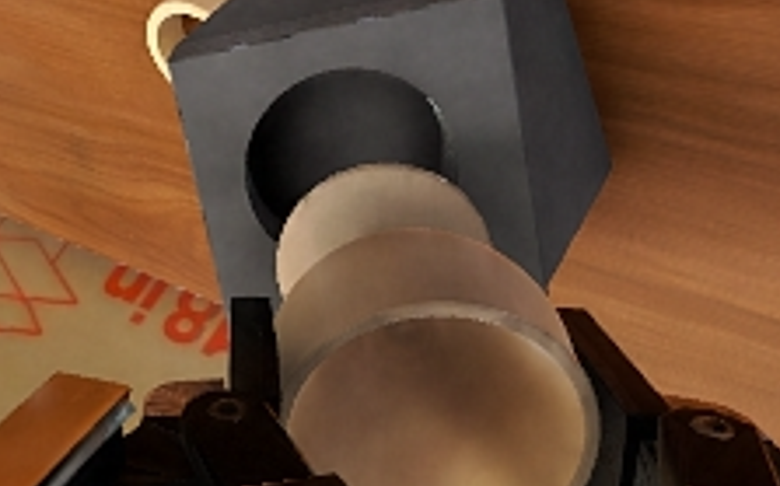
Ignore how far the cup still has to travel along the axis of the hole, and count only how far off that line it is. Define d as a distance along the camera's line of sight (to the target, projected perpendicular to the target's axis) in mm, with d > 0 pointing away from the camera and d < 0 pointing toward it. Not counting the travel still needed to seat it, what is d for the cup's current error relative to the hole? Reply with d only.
13.9

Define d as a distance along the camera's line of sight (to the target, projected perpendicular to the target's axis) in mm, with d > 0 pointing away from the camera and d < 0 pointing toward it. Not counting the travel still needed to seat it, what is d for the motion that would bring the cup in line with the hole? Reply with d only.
-13.9

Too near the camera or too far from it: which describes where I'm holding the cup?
Too far from it.

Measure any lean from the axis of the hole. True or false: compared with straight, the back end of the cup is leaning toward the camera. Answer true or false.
false
